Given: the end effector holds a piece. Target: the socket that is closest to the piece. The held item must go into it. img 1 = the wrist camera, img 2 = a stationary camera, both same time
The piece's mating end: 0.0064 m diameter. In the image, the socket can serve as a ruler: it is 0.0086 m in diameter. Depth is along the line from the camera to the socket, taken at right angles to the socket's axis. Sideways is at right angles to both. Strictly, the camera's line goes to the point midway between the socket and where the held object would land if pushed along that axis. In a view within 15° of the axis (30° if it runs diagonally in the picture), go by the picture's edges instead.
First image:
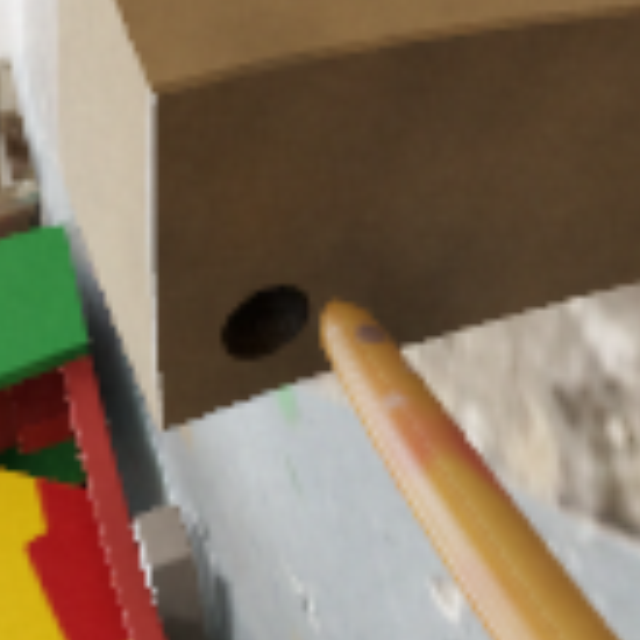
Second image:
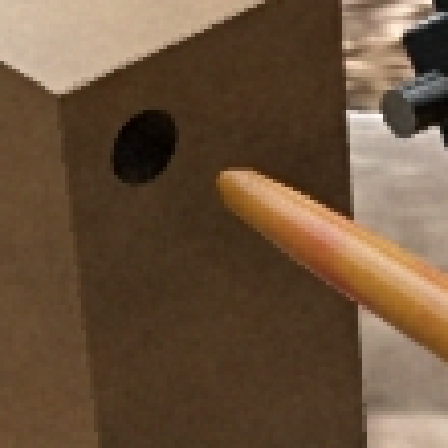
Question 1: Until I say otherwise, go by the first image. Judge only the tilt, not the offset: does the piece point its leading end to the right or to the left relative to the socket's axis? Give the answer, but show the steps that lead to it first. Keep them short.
Leading end at (333, 309)
30 mm back along its center line: (506, 571)
If it were straight, that would be at (489, 583)
The difference has a component of 20.9 px to the right
At about 13.59 px/mm, that's 20.9 / 13.59 = 1.5 mm
Its rear end leans asin(1.5 / 30) = 3° that way, so its leading end points to the left
So: left

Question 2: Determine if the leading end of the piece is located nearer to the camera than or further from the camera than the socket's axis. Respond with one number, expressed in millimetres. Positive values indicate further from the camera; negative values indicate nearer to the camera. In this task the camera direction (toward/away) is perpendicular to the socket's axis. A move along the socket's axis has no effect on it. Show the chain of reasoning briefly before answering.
The first image: leading end at (333, 309), socket at (266, 323)
The second image: leading end at (223, 179), socket at (144, 147)
Let g be the gap along the axis, d the offset away from the first image's camera, and s the offset to the right in the first image
s ≈ 5.6 mm
In the first image it looks 1.9 mm out along the axis: 0.76 g + 0.65 d - 0.02 s = 1.9
In the second image it looks -1.4 mm across the axis (down is positive): 0.93 d + 0.37 s = -1.4
Solving: g = 5.8 mm, d = -3.7 mm
So: -3.7
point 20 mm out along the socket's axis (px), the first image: (351, 488)
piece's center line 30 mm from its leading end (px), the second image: (423, 303)
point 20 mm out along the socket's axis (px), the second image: (269, 221)
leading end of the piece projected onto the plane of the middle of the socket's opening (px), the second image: (189, 158)
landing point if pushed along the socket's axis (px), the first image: (310, 265)
